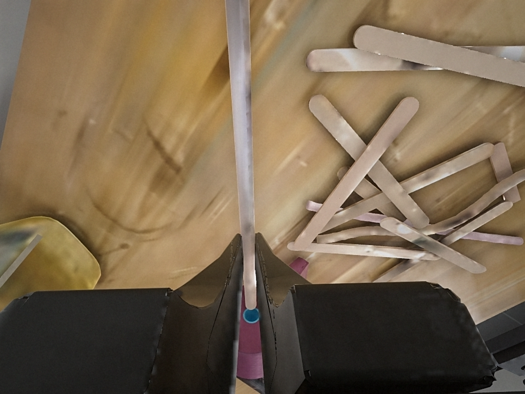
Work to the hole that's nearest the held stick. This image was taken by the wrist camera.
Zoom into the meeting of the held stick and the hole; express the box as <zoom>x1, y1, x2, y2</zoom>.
<zoom>200, 260, 300, 360</zoom>
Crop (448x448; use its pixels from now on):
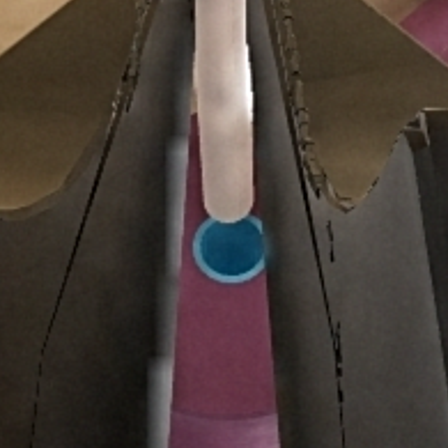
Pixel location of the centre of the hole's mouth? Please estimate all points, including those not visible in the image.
(232, 245)
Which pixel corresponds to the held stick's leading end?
(228, 201)
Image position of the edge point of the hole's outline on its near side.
(232, 276)
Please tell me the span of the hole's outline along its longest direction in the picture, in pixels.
64 px
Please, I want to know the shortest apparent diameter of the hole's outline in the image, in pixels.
59 px
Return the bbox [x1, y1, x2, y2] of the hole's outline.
[200, 216, 264, 276]
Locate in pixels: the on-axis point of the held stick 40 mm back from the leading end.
(220, 22)
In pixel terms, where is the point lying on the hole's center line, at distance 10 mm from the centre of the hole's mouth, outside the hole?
(231, 204)
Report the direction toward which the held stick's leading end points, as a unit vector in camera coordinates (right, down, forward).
[0.00, 0.78, 0.62]
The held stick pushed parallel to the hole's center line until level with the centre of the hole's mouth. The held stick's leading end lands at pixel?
(228, 212)
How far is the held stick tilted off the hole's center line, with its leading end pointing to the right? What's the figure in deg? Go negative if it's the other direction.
1
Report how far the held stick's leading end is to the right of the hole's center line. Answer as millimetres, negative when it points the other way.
-0.4
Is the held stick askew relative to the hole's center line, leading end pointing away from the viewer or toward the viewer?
Away
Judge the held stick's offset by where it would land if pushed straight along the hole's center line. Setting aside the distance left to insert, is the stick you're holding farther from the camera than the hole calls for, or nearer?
Farther
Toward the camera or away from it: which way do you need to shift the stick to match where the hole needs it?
Toward
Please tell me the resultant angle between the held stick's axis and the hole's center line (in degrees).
2°
